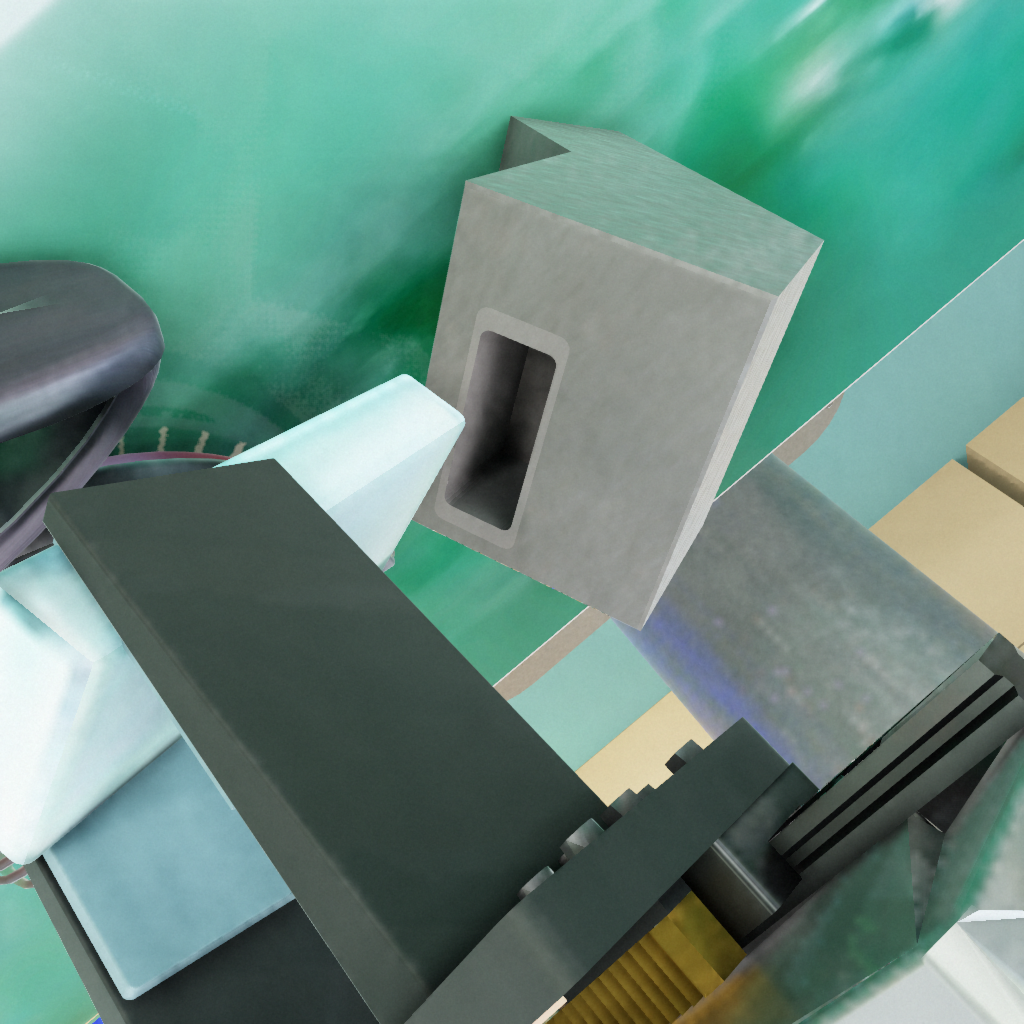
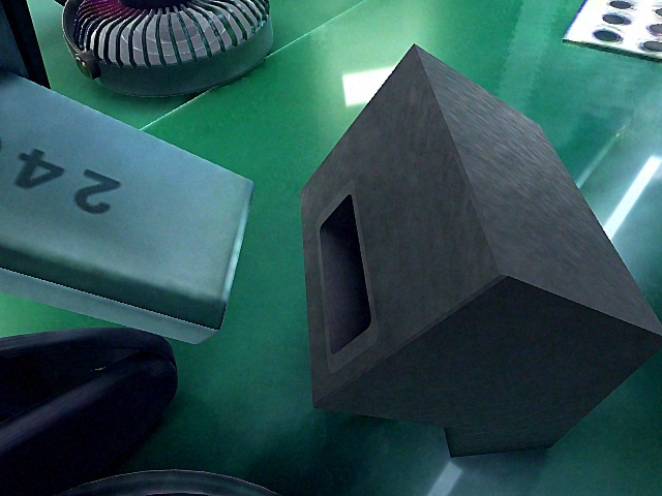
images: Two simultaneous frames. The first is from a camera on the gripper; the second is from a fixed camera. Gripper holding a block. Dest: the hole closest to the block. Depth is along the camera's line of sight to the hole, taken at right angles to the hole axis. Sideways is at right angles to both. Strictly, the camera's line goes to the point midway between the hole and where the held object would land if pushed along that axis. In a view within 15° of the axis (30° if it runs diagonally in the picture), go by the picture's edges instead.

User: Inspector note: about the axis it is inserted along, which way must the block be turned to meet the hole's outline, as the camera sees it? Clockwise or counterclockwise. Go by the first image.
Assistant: counterclockwise
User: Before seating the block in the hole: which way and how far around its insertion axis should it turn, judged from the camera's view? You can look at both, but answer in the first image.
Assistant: counterclockwise 14°
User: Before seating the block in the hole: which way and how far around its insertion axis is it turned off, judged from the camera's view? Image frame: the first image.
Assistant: clockwise 14°
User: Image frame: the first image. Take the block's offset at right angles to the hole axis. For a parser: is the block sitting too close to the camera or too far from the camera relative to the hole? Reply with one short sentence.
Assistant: It is too far from the camera.
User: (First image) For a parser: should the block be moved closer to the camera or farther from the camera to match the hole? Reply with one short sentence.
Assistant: It should be moved closer to the camera.
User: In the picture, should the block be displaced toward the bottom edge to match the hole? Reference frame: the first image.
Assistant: Yes
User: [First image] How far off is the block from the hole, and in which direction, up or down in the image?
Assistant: 6.3 mm up
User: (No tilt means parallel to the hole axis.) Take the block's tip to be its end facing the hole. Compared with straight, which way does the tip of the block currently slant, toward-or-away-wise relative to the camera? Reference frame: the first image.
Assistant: Away from the camera
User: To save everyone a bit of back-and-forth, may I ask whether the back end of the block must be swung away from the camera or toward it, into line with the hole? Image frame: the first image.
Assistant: Away
